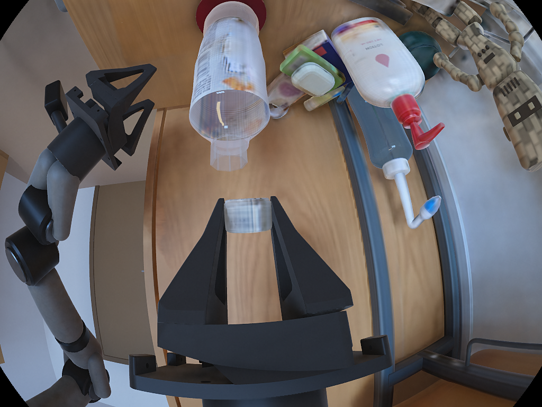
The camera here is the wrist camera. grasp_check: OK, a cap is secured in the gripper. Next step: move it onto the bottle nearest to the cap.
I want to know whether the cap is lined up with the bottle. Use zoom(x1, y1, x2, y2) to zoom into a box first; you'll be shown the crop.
zoom(180, 140, 310, 270)
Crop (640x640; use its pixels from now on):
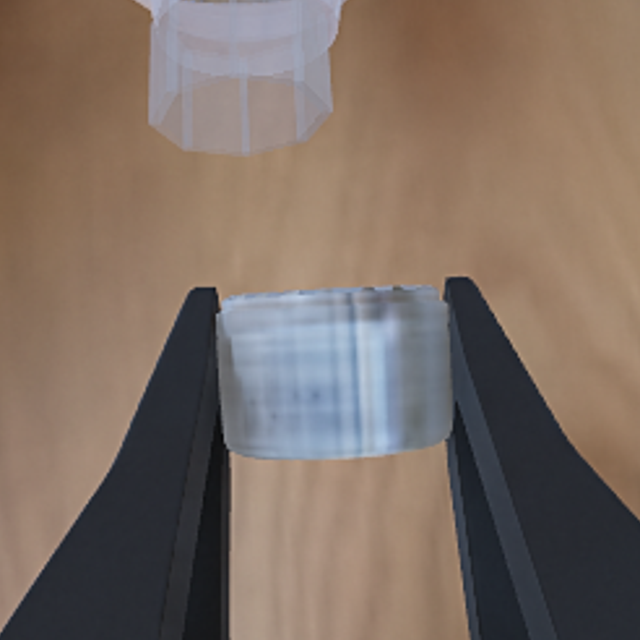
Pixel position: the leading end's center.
x=330, y=291
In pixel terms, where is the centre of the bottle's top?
x=240, y=117
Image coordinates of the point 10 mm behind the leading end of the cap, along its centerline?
x=334, y=371
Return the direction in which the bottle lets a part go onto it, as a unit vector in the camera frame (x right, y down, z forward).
[-0.10, -0.95, 0.28]
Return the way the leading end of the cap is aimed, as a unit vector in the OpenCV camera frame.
[-0.05, -1.00, 0.00]
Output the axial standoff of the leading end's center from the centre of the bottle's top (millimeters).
24.0
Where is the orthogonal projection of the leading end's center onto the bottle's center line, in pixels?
x=247, y=292
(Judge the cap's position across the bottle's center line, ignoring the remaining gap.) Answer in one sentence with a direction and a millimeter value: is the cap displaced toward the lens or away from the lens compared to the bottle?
It is displaced 1.4 mm away from the lens.
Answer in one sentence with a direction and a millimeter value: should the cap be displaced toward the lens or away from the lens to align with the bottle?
It should be displaced 1.4 mm toward the lens.
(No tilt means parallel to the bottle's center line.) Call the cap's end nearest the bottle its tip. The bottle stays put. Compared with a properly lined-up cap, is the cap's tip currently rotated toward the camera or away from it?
The tip is rotated 16° toward the camera.
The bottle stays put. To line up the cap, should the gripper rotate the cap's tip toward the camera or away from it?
Rotate the tip 16° away from the camera.
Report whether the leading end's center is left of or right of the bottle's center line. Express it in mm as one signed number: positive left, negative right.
-10.3
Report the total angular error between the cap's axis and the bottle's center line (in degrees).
17
